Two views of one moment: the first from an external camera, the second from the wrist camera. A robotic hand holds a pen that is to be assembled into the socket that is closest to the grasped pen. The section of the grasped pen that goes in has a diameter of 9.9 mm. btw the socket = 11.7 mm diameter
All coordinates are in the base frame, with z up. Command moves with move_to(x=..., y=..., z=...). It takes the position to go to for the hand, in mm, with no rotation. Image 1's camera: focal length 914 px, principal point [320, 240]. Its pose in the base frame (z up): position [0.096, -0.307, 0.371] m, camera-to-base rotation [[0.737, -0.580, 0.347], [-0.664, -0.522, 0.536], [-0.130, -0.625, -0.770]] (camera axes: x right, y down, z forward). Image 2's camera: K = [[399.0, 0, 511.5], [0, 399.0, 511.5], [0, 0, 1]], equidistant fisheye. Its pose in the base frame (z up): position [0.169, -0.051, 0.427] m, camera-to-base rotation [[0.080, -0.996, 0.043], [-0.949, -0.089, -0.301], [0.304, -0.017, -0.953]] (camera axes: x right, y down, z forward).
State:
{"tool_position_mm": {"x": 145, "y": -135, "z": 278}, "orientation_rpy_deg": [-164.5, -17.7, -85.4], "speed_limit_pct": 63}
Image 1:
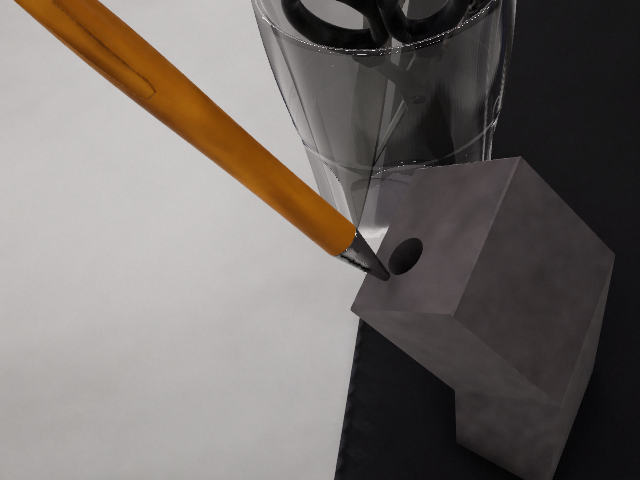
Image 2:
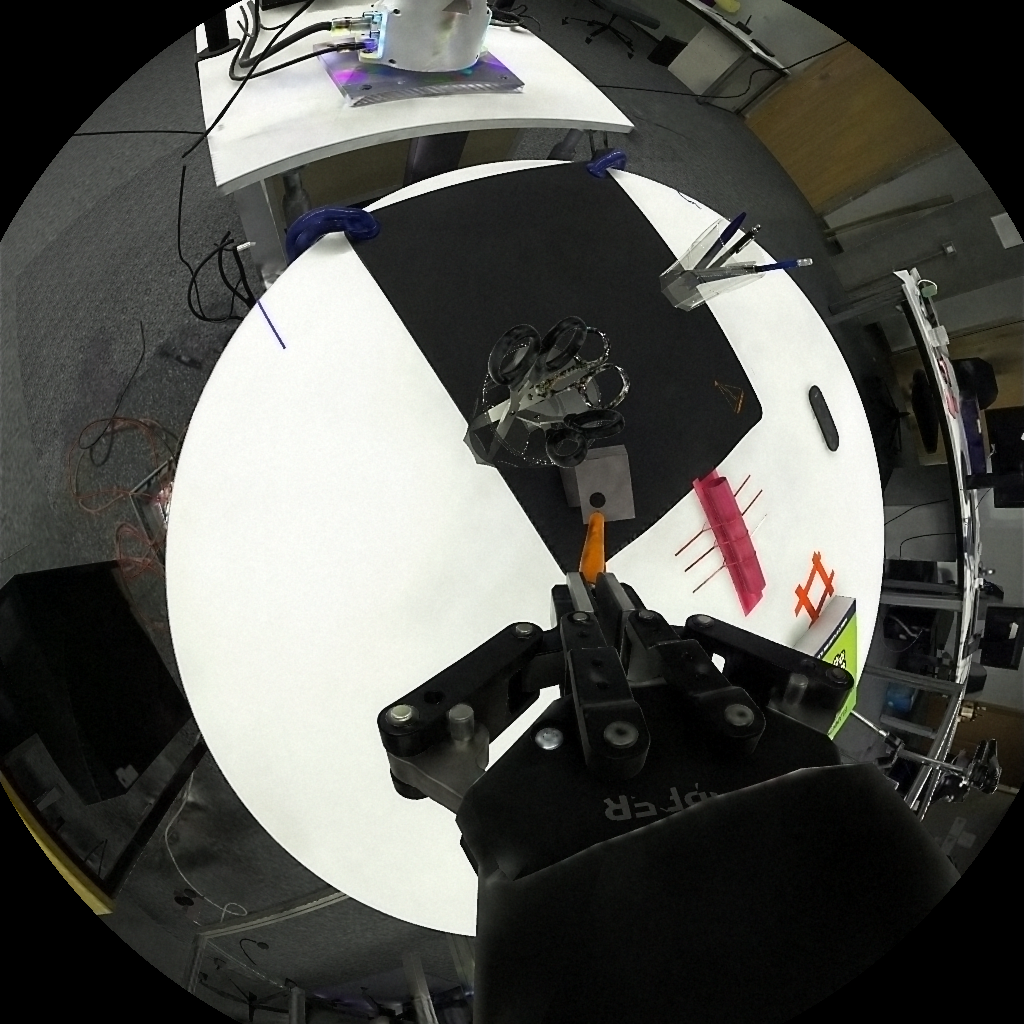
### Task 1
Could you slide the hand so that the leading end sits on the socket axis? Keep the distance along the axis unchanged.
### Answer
move_to(x=152, y=-133, z=280)
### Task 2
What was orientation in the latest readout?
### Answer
[-164.5, -17.7, -85.4]
